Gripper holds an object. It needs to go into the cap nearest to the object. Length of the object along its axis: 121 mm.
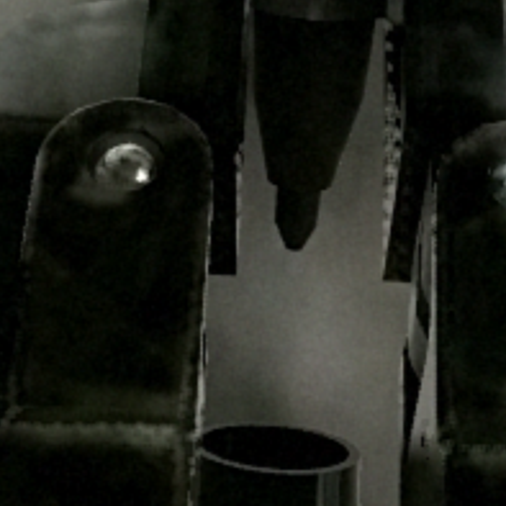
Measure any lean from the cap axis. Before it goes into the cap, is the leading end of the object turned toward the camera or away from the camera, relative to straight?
away

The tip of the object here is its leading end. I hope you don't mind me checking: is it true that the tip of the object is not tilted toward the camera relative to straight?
Yes

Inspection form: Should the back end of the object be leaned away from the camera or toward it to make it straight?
The back end should be leaned 11° away from the camera.

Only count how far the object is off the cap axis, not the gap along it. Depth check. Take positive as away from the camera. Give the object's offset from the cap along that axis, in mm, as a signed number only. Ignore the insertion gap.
+2.9

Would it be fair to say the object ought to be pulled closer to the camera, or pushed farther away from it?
pulled

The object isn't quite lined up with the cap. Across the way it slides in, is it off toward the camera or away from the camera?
away
